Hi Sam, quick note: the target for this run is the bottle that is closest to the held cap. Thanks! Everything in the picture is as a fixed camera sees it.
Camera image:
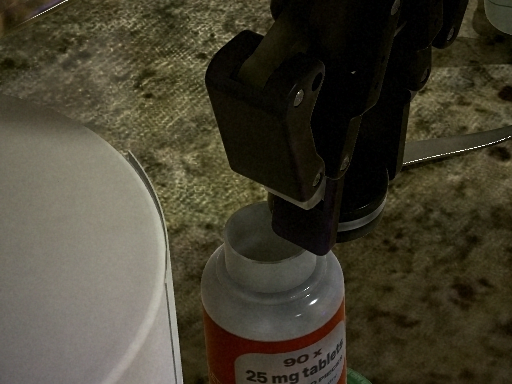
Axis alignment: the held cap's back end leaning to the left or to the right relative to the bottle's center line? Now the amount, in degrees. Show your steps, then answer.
Leading end at (325, 202)
10 mm back along its center line: (328, 181)
If it were straight, that would be at (325, 180)
The difference has a component of 3.3 px to the right
At about 2.98 px/mm, that's 3.3 / 2.98 = 1.1 mm
Its back end leans asin(1.1 / 10) = 6° that way, so its leading end points to the left
Final answer: Right, 6°

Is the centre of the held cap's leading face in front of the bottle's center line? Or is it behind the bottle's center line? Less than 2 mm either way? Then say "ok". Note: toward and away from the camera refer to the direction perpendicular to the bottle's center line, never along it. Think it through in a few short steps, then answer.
Leading end at (325, 202), bottle at (269, 231)
Gap along the axis ≈ 11.1 mm
Pushed straight on, it lands at (326, 226)
Its miss has a component of 2.6 px away from the viewer
Scale that way ≈ 2.01 px/mm
Offset = 2.6 / 2.01 = 1.3 mm
Final answer: ok

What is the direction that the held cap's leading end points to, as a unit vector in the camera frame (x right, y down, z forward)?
[-0.06, 0.72, 0.69]

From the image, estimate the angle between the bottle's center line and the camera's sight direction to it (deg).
46°
